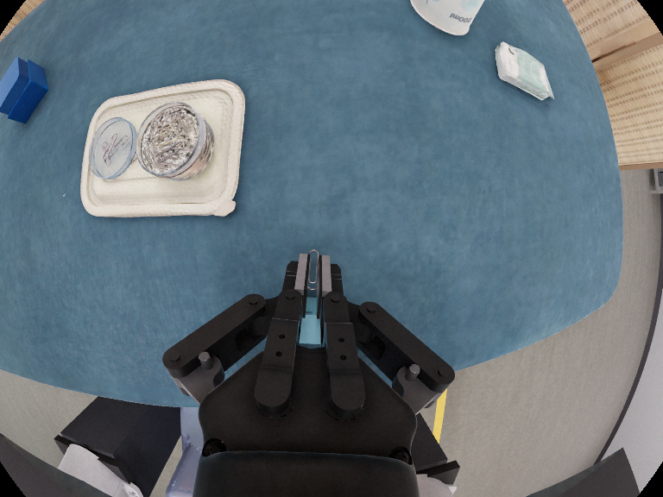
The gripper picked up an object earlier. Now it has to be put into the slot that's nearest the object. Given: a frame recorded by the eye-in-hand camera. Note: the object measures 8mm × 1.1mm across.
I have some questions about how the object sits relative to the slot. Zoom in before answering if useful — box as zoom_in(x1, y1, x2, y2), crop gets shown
zoom_in(270, 230, 380, 340)
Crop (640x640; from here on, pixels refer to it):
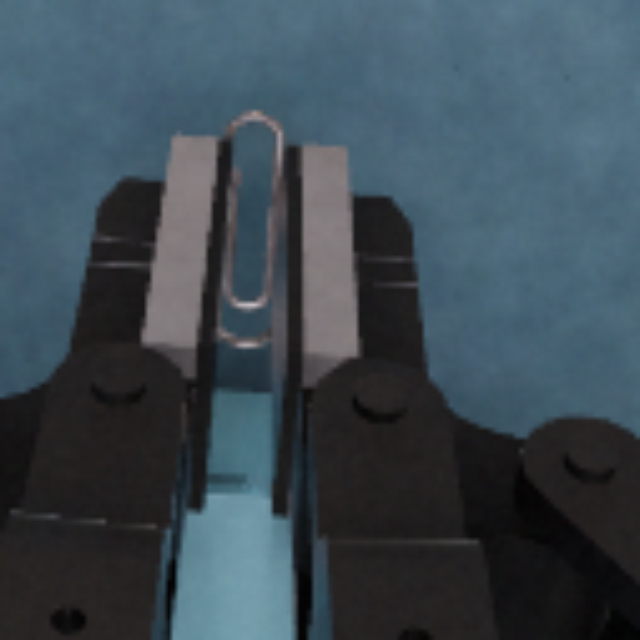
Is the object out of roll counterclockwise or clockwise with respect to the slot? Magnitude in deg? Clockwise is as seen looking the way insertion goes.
Can't tell exactly from this view: probably between 20.0° clockwise and 15.0° counterclockwise. I'd look again from closer, or from another side.
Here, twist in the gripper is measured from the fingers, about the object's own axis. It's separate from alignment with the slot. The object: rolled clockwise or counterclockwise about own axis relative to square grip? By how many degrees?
Hard to tell from this view: probably between 13.0° clockwise and 22.0° counterclockwise. A closer look or another angle would help.
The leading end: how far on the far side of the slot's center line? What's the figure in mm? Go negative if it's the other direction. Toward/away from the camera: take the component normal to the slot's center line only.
-4.5
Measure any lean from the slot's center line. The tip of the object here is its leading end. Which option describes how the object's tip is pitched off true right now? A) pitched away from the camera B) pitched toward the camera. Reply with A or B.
A
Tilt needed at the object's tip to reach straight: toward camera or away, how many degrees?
Toward, 6.3°
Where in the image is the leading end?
(243, 348)
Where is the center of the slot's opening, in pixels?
(235, 480)
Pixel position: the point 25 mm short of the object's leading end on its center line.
(258, 140)
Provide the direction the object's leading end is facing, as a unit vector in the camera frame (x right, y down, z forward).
[-0.08, 0.98, 0.20]
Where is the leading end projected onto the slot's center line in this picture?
(245, 338)
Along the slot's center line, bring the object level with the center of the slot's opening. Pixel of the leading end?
(234, 492)
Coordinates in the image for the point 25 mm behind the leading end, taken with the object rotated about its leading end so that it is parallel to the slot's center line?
(259, 136)
